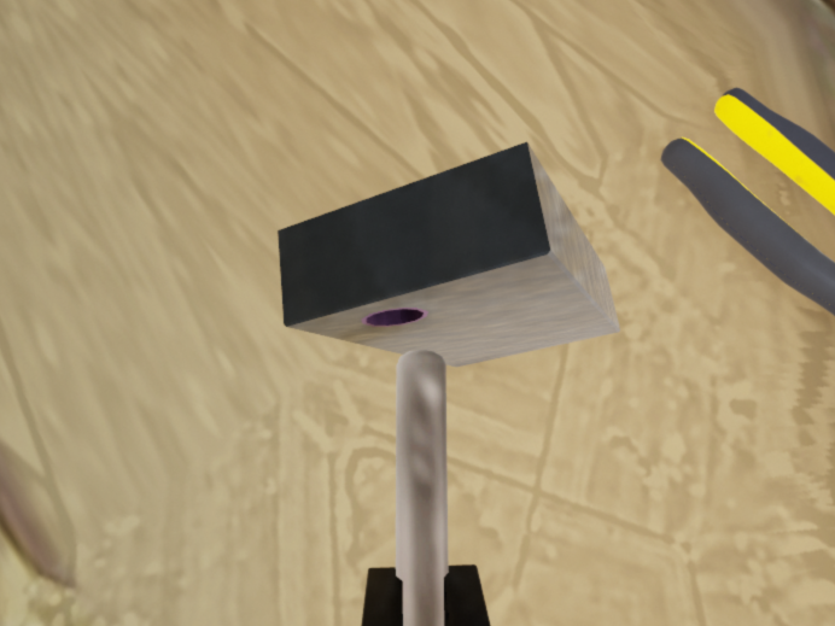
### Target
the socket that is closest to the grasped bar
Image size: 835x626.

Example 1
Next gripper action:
Tilt the grasped bar's back end 7° right and 7° closer to the camera, pivoting on its leading end. Shift the grasped bar 5.2 mm left and 2.1 mm closer to the camera. Then push it straight in.
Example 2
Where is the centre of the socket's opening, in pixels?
[394, 317]
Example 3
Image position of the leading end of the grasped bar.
[420, 349]
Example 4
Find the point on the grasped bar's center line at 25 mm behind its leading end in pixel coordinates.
[422, 455]
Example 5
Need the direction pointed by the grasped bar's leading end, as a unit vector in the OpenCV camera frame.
[-0.02, -0.98, 0.19]
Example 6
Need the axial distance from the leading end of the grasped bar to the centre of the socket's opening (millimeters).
8.3
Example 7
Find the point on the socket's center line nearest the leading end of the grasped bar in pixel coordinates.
[399, 350]
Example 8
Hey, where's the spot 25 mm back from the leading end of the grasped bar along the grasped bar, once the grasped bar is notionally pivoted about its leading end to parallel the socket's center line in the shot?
[434, 454]
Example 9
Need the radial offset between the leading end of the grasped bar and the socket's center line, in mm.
5.6
